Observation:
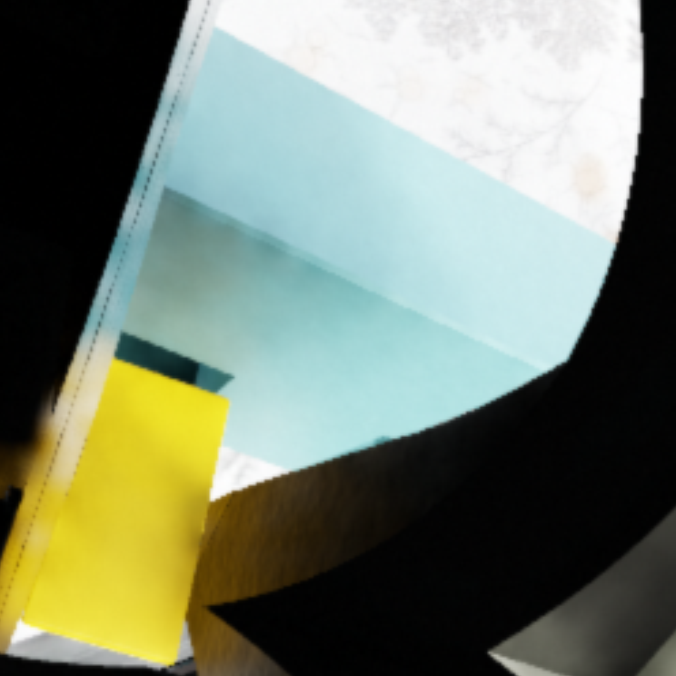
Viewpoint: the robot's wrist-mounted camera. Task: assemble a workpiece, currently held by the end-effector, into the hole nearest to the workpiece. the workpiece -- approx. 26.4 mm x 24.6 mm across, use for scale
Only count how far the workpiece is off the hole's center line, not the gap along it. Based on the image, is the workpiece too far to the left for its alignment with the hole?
No

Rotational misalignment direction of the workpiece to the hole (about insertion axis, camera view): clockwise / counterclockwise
counterclockwise

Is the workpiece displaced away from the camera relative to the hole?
Yes
